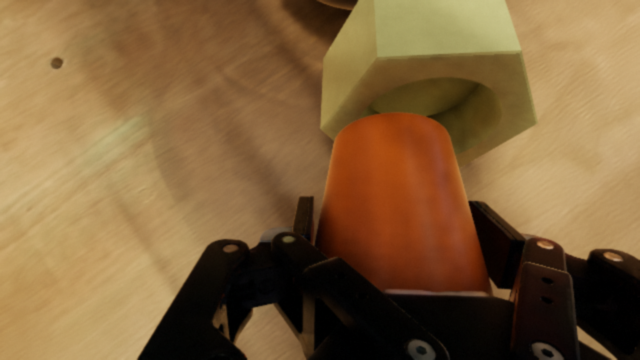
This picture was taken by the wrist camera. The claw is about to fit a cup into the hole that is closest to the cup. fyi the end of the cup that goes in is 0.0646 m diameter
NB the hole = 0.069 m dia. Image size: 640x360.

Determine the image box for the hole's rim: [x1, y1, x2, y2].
[357, 77, 501, 161]

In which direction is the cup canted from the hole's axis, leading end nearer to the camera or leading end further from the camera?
nearer

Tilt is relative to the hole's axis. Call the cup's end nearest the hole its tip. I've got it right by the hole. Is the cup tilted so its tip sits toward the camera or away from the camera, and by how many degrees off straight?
Tip toward the camera, 5°

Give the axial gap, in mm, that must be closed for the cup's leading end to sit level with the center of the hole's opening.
5.6 mm

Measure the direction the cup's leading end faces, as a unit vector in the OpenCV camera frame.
[0.05, -0.93, 0.37]

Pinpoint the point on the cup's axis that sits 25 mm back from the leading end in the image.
x=391, y=185

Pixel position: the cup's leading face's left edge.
x=338, y=144

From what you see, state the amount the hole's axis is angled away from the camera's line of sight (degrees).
55

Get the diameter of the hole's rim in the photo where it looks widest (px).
147

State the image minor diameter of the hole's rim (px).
81

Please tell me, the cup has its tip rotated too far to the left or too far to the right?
Too far to the right.

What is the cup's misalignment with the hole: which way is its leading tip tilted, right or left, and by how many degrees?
Right, 2 degrees

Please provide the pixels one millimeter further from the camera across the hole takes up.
1.2

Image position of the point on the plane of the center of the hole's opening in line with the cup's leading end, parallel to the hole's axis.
x=389, y=130

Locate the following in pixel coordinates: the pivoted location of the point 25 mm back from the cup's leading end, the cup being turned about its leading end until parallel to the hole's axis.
x=393, y=183

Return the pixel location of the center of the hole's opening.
x=425, y=127

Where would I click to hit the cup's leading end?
x=389, y=139

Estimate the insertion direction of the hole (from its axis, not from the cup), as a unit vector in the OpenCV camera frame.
[0.04, -0.89, 0.46]

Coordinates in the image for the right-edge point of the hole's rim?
x=501, y=117
